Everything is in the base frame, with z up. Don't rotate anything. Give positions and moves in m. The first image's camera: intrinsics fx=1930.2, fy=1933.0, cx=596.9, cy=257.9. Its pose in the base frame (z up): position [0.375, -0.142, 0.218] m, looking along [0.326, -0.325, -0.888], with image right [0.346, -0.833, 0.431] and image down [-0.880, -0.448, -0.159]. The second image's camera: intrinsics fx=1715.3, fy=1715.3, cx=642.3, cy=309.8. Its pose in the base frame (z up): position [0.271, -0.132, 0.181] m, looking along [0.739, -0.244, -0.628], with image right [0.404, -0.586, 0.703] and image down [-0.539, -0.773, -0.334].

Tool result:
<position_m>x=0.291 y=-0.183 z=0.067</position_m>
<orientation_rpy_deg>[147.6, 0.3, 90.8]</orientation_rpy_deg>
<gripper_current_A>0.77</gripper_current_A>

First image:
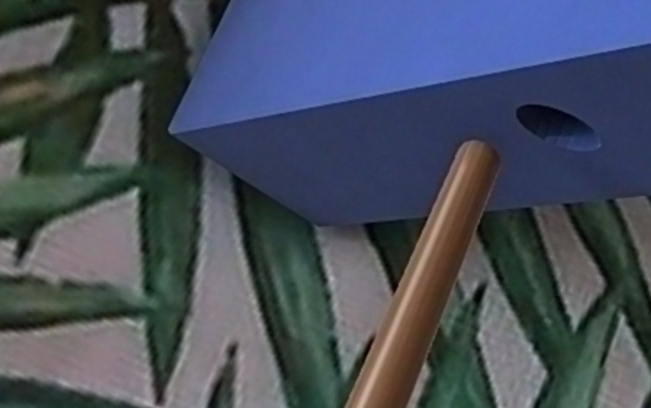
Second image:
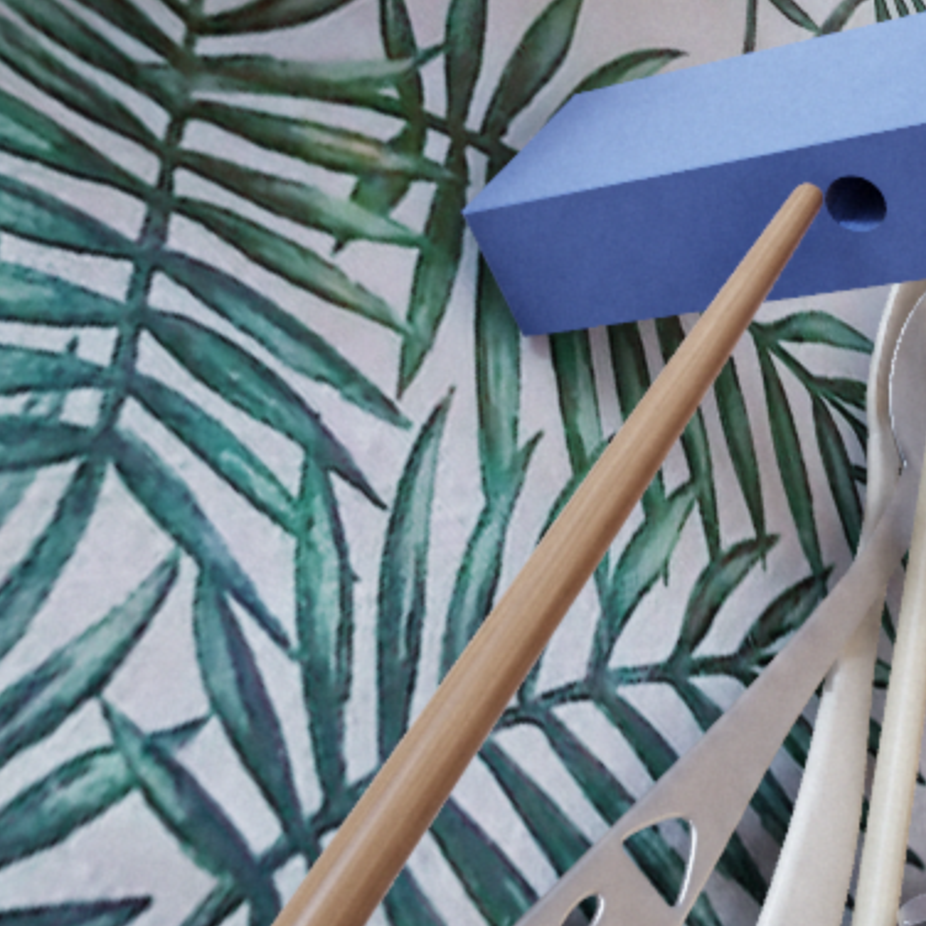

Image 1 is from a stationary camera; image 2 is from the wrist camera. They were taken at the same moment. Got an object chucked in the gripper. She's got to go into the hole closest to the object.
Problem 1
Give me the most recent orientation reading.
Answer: [147.6, 0.3, 90.8]

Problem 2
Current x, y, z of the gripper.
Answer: x=0.291 y=-0.183 z=0.067

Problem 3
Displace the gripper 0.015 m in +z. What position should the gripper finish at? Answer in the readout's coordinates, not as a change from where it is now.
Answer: x=0.291 y=-0.183 z=0.082
